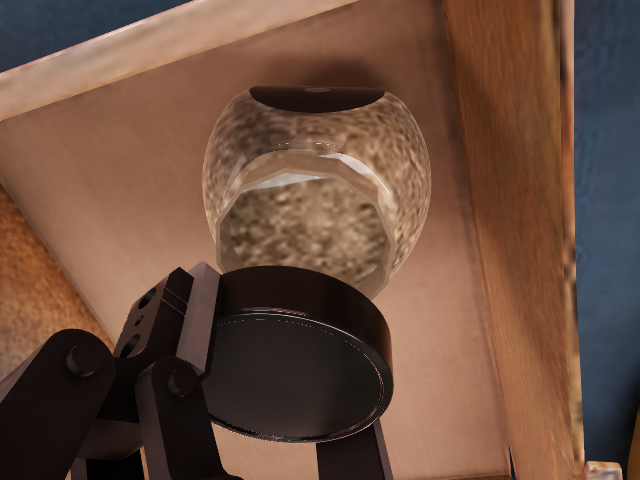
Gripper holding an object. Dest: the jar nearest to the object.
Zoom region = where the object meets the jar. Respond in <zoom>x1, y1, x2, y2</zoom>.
<zoom>150, 70, 540, 460</zoom>
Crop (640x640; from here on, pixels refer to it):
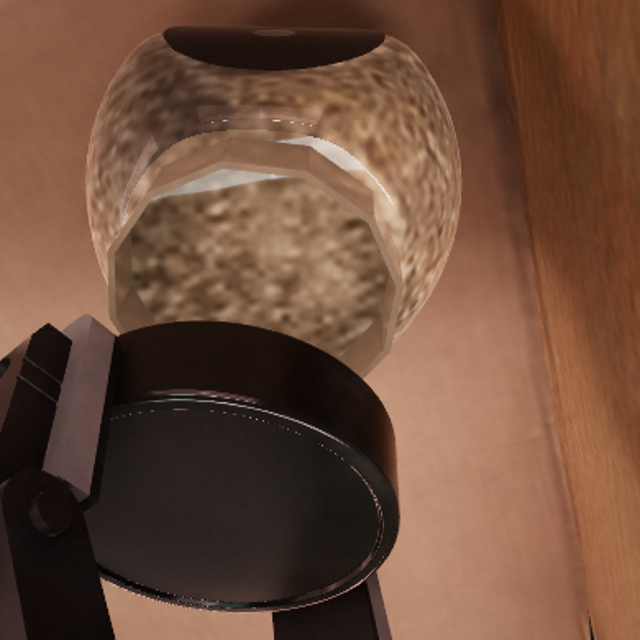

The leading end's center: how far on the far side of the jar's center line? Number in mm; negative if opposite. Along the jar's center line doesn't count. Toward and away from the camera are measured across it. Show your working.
Leading end at (223, 445), jar at (252, 303)
Gap along the axis ≈ 16.7 mm
Pushed straight on, it lands at (235, 391)
Its miss has a component of 89.5 px away from the camera
Scale that way ≈ 4.0 px/mm
Offset = 89.5 / 4.0 = 22.4 mm
Answer: +22.4

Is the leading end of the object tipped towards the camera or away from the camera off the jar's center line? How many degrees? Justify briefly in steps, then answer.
If it were straight, the object would be seen about 43° from end-on
It's seen about 53° from end-on
Its back end leans 53 - 43 = 10° away from the camera, so its leading end points towards the camera
Answer: towards, 10°

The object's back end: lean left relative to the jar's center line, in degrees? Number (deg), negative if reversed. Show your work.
Leading end at (223, 445)
10 mm back along its center line: (215, 490)
If it were straight, that would be at (215, 484)
The difference has a component of 2.0 px right
At about 5.54 px/mm, that's 2.0 / 5.54 = 0.4 mm
Its back end leans asin(0.4 / 10) = 2° that way, so its leading end points left
Answer: -2

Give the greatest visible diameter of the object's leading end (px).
345 px

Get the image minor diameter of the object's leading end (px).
216 px

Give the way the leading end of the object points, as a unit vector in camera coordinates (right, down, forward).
[0.08, -0.63, 0.77]

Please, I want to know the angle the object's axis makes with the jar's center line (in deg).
9°
